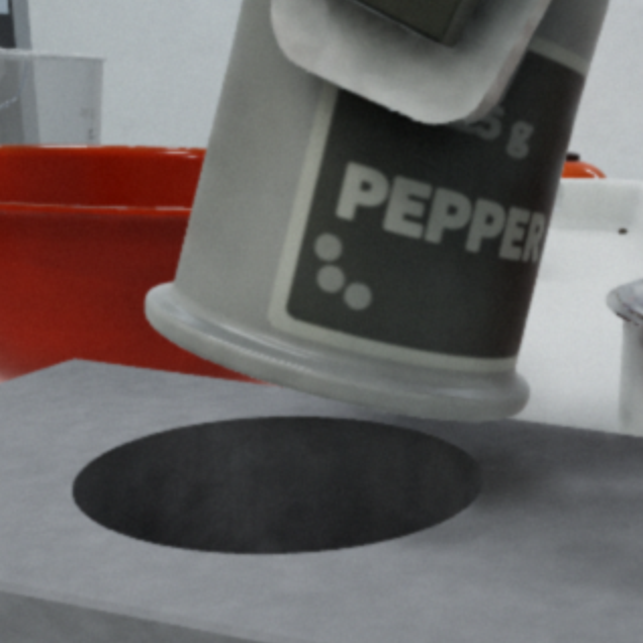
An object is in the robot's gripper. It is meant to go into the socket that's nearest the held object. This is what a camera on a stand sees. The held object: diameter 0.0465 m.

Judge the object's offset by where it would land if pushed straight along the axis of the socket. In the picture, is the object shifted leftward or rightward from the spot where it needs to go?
It's shifted rightward.

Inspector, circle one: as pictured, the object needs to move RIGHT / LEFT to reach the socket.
Left

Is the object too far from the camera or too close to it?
Too far from the camera, by 3.1 mm.

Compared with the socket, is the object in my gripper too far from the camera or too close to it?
It's too far from the camera.

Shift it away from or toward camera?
Toward

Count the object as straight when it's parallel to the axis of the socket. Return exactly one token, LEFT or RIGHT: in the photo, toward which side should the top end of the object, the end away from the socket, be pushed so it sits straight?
LEFT

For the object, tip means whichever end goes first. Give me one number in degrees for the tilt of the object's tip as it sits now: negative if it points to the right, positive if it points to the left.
+13.7°

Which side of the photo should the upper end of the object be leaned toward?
The left.

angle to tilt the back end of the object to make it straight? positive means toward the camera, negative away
+2.1°

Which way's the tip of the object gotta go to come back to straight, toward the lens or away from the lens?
Away

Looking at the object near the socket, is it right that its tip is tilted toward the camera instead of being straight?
Yes
